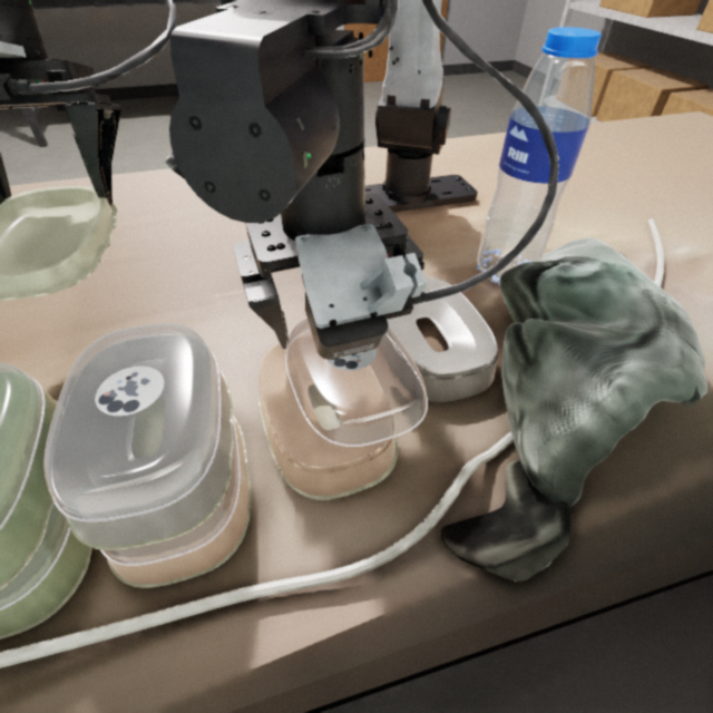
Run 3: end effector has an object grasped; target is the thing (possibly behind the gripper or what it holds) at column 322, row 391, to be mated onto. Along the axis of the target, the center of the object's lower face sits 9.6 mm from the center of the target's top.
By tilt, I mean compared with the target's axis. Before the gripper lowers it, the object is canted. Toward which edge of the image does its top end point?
Left
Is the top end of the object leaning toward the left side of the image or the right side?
Left side
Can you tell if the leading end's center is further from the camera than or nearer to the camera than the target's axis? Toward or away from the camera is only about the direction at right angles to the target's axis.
further
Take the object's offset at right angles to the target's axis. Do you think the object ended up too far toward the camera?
No
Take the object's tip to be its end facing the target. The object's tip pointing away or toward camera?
toward
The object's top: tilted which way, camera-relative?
Away from the camera.
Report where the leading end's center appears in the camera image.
(352, 374)
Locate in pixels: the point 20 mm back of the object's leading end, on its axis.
(351, 355)
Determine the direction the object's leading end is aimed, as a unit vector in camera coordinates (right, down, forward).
[0.03, 0.75, 0.66]
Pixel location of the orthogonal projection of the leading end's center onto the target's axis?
(322, 383)
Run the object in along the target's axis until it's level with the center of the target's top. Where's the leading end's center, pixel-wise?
(352, 382)
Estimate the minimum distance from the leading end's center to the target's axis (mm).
24.5 mm
